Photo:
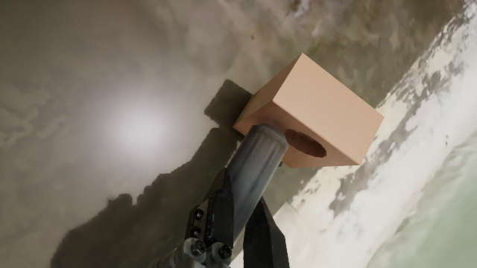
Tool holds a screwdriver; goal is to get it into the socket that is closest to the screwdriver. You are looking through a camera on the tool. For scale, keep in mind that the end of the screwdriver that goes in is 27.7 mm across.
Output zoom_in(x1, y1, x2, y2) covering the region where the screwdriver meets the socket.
zoom_in(200, 50, 380, 230)
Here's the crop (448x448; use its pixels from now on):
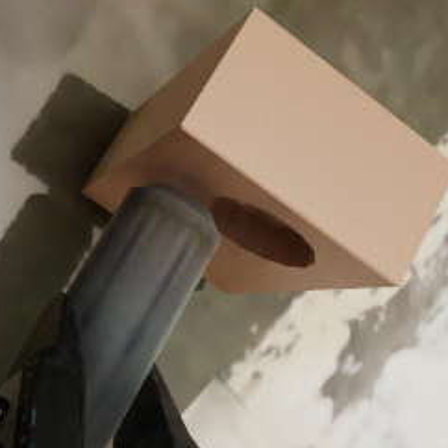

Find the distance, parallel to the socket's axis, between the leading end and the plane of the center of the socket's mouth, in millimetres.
3 mm

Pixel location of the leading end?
(181, 203)

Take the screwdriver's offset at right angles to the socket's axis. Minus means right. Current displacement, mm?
20 mm

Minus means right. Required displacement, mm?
-20 mm

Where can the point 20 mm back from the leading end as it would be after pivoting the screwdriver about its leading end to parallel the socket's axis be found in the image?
(143, 267)

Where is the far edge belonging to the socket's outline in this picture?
(243, 248)

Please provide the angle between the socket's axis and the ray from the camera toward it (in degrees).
70 degrees

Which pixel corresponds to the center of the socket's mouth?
(256, 233)

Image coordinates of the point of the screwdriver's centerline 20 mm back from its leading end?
(143, 267)

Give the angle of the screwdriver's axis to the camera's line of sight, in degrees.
71 degrees
